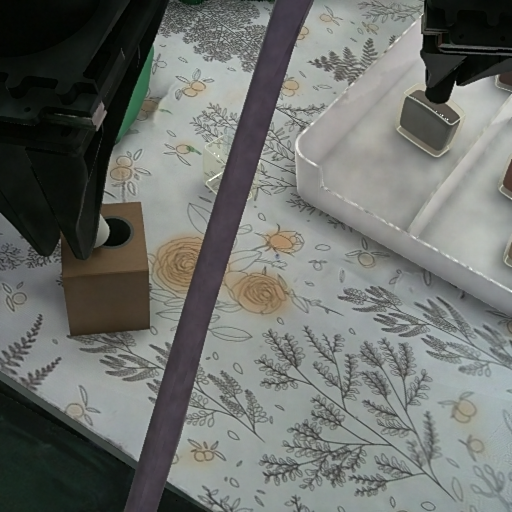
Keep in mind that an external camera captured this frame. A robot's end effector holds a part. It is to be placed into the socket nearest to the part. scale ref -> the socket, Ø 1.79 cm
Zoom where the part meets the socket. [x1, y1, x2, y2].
[20, 170, 160, 310]
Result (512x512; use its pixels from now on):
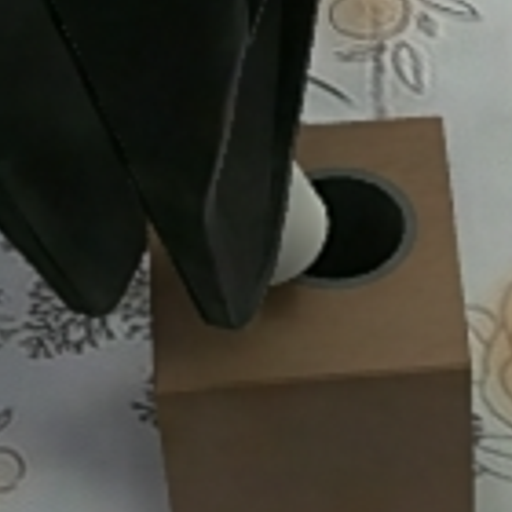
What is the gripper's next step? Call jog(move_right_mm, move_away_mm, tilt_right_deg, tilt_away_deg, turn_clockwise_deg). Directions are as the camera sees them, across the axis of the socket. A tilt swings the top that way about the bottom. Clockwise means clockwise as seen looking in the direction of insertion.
jog(8.3, 5.8, 17, 8, 0)
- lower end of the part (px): [272, 236]
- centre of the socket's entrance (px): [336, 227]
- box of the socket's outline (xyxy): [267, 176, 405, 280]
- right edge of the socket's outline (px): [405, 222]
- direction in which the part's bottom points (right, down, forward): [0.19, 0.47, 0.86]
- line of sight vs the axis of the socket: 40 degrees
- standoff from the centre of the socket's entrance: 5.9 mm
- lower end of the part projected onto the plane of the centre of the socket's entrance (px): [274, 266]
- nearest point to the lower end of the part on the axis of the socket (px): [334, 197]
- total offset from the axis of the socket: 10.2 mm
